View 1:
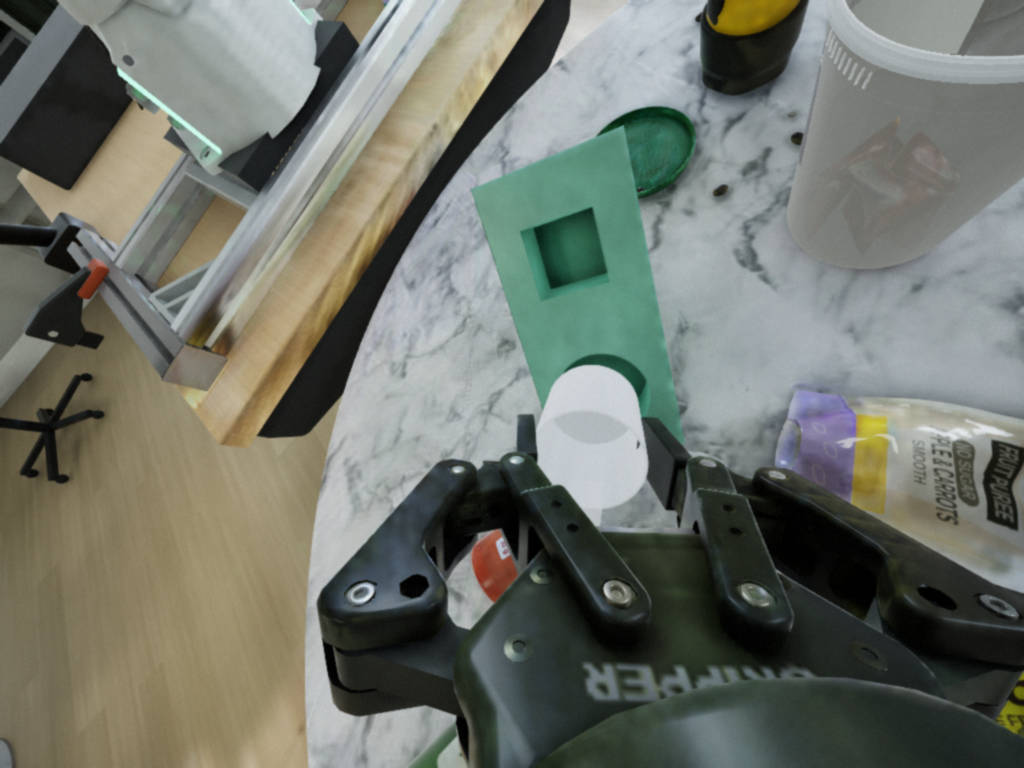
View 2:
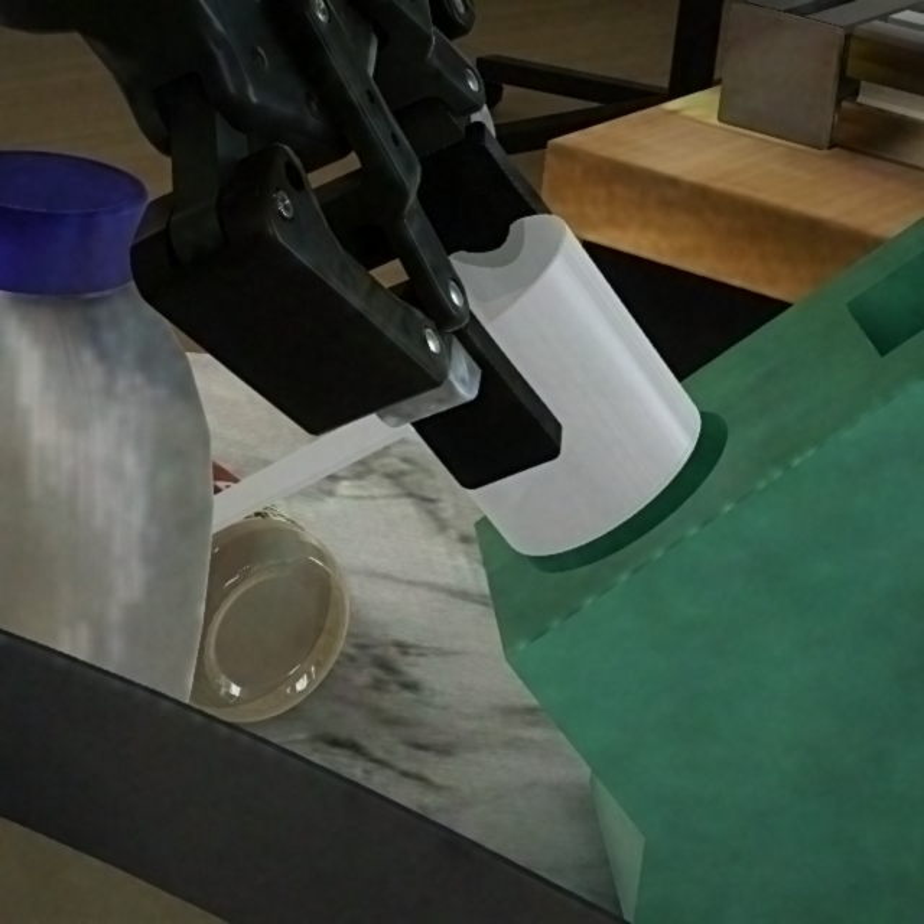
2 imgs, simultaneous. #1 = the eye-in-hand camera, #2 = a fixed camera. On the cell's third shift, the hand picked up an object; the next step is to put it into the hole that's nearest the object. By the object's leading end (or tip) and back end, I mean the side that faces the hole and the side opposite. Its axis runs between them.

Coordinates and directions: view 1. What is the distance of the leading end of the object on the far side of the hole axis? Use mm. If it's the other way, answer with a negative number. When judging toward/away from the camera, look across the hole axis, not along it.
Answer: 4.3
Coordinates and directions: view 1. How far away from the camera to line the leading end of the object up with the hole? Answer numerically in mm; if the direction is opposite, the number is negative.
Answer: -4.3
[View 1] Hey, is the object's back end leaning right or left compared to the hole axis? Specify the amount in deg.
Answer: Right, 1°
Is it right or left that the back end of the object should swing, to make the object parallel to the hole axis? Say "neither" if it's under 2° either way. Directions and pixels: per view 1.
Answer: neither
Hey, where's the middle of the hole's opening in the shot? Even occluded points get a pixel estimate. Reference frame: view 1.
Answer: (601, 397)
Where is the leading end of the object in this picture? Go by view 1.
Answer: (592, 405)
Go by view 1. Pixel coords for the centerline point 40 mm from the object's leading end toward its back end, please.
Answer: (587, 449)
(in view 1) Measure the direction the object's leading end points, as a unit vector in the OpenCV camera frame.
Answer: [0.23, -0.40, 0.89]
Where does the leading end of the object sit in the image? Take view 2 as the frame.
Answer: (605, 480)
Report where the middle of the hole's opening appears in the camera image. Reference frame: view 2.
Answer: (626, 491)
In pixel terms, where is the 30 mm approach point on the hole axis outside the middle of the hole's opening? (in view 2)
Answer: (539, 375)
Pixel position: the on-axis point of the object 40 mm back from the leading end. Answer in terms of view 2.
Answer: (491, 326)
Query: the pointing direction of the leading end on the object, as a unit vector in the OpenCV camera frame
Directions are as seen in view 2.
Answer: [0.56, 0.74, 0.37]
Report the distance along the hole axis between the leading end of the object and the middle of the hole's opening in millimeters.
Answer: 2.1 mm
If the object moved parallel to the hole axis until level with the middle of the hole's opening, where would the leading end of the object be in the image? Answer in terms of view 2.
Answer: (611, 487)
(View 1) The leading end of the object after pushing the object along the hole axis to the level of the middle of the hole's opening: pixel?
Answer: (592, 404)
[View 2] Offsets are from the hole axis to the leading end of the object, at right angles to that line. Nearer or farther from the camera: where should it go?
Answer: nearer
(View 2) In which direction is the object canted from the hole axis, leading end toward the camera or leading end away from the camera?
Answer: Away
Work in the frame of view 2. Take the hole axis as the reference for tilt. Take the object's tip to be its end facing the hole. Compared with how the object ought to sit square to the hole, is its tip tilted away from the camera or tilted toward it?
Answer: Away from the camera
